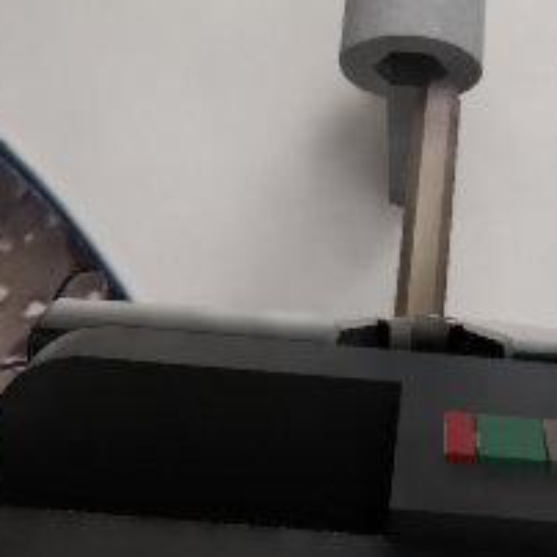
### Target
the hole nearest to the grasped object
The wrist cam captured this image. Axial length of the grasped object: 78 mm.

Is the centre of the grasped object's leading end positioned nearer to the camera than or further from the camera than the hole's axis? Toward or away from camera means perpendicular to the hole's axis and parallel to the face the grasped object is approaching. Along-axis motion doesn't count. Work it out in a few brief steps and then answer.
Leading end at [439, 87], hole at [410, 70]
Gap along the axis ≈ 1.4 mm
Pushed straight in, it lands at [439, 79]
Its miss has a component of 7.2 px further from the camera
Scale that way ≈ 3.08 px/mm
Offset = 7.2 / 3.08 = 2.3 mm
=> Further
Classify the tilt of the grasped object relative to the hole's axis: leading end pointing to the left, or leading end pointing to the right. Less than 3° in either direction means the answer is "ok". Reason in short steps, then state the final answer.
Leading end at [439, 87]
30 mm back along its center line: [422, 280]
If it were straight, that would be at [428, 282]
The difference has a component of 5.9 px to the left
At about 7.31 px/mm, that's 5.9 / 7.31 = 0.8 mm
Its back end leans asin(0.8 / 30) = 2° that way, so its leading end points to the right
=> ok
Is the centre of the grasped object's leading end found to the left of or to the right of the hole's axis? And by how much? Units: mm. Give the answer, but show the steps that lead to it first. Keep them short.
Leading end at [439, 87], hole at [410, 70]
Gap along the axis ≈ 1.4 mm
Pushed straight in, it lands at [439, 79]
Its miss has a component of 29.6 px to the right
Scale that way ≈ 6.68 px/mm
Offset = 29.6 / 6.68 = 4.4 mm
=> Right, 4.4 mm
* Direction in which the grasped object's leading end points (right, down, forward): [0.07, -0.87, 0.49]
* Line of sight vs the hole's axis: 62°
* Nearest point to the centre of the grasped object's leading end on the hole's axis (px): [410, 78]
